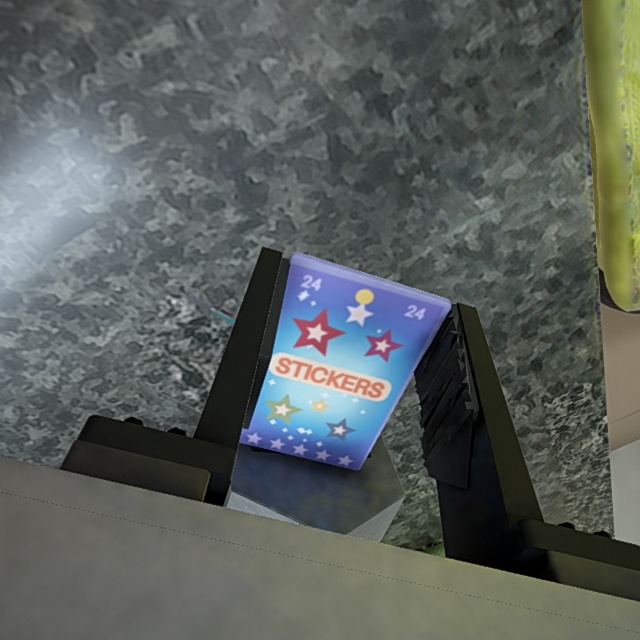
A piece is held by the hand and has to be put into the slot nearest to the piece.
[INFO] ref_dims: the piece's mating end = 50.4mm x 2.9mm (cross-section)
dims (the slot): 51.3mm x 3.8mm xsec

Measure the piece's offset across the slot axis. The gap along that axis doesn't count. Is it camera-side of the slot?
Yes.
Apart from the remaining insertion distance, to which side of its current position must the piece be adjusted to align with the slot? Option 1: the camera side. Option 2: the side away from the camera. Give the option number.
2
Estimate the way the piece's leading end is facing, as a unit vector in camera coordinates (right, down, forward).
[-0.28, 0.77, 0.58]
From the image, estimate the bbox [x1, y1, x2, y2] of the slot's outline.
[250, 445, 371, 457]
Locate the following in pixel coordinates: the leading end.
(298, 455)
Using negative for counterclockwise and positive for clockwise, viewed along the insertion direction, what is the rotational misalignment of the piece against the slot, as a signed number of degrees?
+14.6°
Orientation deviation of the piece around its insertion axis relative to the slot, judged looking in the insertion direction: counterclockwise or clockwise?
clockwise
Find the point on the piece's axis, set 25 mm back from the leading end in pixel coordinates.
(316, 412)
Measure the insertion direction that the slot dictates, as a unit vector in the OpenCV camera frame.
[-0.29, 0.82, 0.50]
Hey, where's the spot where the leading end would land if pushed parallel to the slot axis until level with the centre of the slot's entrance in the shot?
(297, 458)
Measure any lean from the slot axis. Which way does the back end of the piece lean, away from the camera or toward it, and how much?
Toward the camera, 5.3 degrees.
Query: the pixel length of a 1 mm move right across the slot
2.5
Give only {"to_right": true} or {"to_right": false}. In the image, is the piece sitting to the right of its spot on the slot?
{"to_right": false}
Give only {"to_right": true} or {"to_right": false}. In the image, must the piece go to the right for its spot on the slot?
{"to_right": true}
